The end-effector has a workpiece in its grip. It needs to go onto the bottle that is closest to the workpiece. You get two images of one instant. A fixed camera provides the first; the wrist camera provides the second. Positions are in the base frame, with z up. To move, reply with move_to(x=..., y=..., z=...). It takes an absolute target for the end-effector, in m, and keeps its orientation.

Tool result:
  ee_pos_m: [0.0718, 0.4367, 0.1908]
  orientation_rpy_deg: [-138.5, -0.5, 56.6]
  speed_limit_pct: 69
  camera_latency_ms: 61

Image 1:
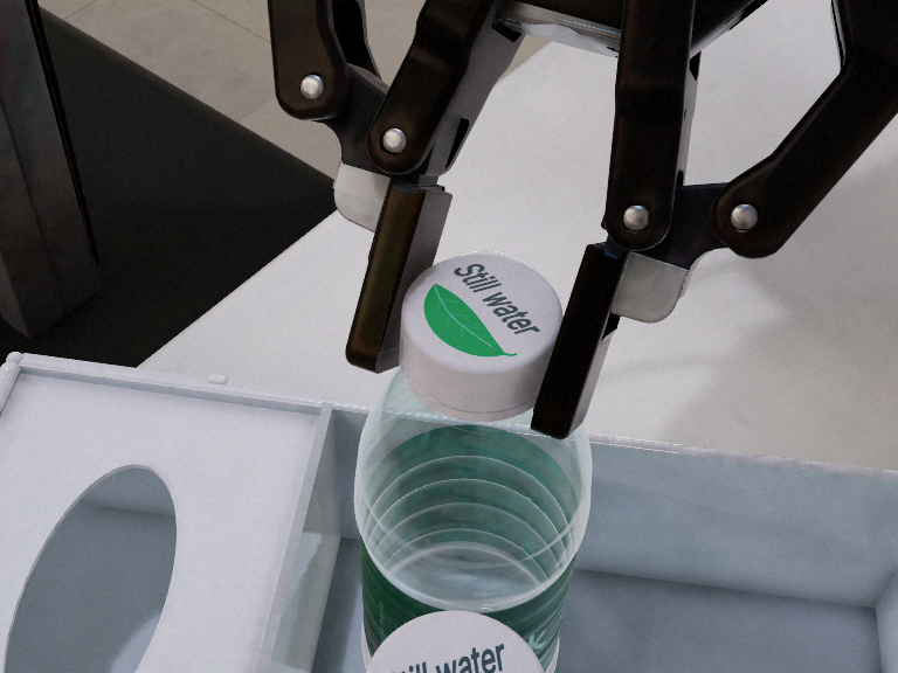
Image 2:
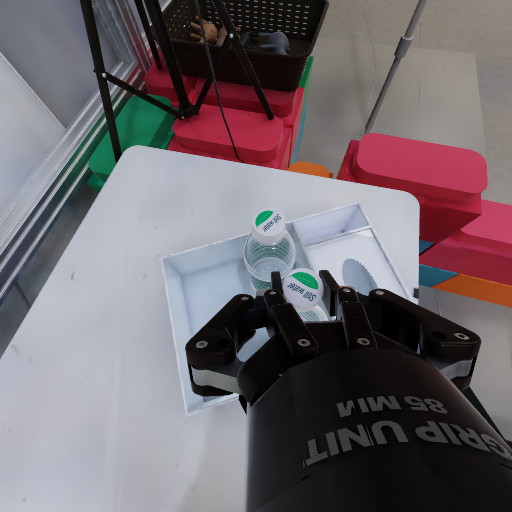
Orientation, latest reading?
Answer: [-138.5, -0.5, 56.6]

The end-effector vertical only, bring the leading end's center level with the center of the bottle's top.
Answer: move_to(x=0.0718, y=0.4367, z=0.1881)

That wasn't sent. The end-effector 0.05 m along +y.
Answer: move_to(x=0.0718, y=0.4867, z=0.1908)
